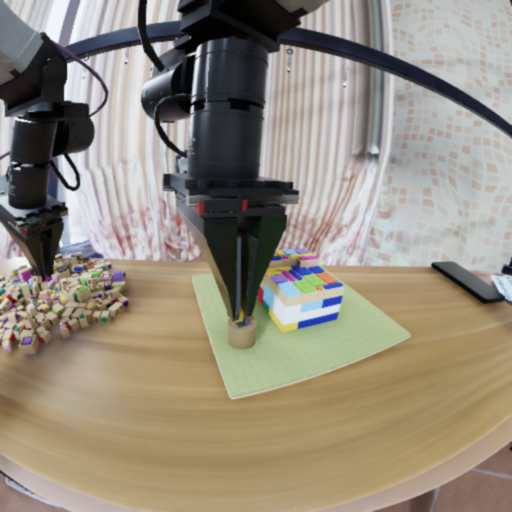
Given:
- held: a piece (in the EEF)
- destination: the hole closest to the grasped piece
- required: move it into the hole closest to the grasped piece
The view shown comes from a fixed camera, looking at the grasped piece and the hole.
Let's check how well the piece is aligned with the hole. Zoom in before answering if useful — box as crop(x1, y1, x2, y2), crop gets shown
crop(180, 270, 280, 370)
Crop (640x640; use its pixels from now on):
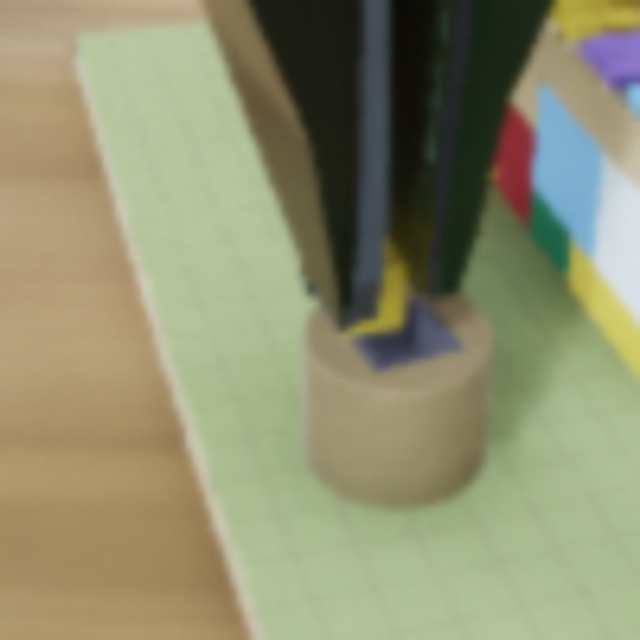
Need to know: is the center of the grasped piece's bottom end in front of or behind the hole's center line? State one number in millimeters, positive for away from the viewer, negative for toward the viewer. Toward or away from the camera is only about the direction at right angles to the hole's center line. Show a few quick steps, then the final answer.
Lower end at [364, 314], hole at [399, 332]
Gap along the axis ≈ 6.1 mm
Pushed straight in, it lands at [363, 352]
Its miss has a component of 21.0 px toward the viewer
Scale that way ≈ 4.64 px/mm
Offset = 21.0 / 4.64 = 4.5 mm
Answer: -4.5
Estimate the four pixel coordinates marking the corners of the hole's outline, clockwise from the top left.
[347, 320], [417, 302], [452, 345], [380, 364]
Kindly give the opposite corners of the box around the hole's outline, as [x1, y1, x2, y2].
[347, 302, 452, 364]
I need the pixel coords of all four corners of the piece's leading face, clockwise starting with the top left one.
[326, 301], [385, 293], [403, 327], [343, 336]
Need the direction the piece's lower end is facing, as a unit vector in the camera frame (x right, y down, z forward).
[-0.06, 0.93, 0.35]
